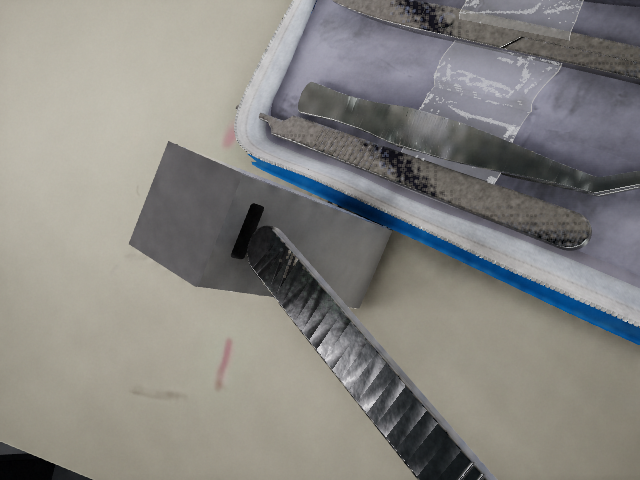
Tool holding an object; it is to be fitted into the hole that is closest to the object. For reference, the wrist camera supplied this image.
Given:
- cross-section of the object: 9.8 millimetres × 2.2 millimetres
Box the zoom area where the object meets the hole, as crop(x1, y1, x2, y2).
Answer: crop(190, 120, 420, 350)
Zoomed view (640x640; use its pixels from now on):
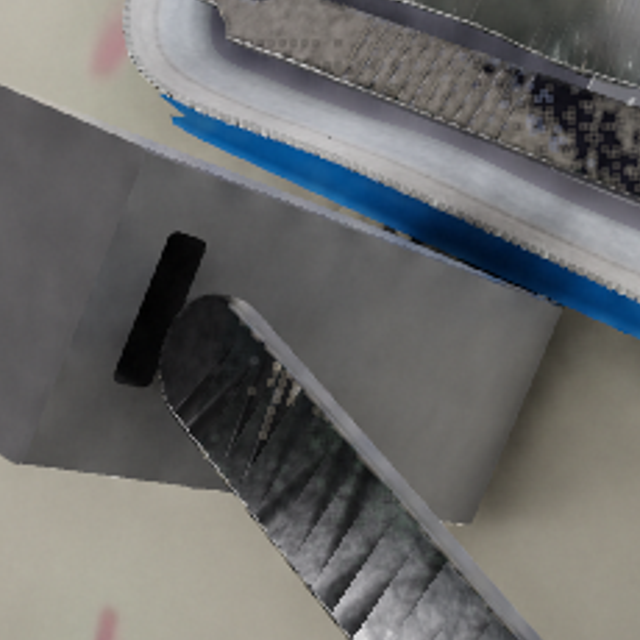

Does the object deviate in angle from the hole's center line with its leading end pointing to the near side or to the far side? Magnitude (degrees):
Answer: Far side, 5°

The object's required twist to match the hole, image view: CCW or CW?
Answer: CW

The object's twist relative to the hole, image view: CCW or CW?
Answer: CCW

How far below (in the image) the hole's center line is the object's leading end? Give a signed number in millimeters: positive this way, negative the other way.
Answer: 0.1

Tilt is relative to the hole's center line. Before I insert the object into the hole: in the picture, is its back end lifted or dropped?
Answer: Dropped

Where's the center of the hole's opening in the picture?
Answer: (160, 310)

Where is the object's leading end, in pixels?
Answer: (180, 323)

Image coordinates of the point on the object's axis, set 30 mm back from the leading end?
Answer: (404, 592)

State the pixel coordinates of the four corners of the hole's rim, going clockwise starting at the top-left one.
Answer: (171, 229), (209, 241), (150, 389), (110, 381)

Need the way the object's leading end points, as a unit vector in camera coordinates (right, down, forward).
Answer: [-0.53, -0.56, 0.63]

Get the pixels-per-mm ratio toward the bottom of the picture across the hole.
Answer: 13.5

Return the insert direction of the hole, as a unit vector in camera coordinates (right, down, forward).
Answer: [-0.74, -0.35, 0.58]

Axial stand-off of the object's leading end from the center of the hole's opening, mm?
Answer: 2.2 mm

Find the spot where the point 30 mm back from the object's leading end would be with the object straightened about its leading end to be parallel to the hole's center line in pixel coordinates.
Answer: (500, 488)

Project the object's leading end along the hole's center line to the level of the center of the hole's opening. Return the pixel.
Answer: (160, 312)

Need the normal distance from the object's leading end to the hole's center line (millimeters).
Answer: 0.1 mm
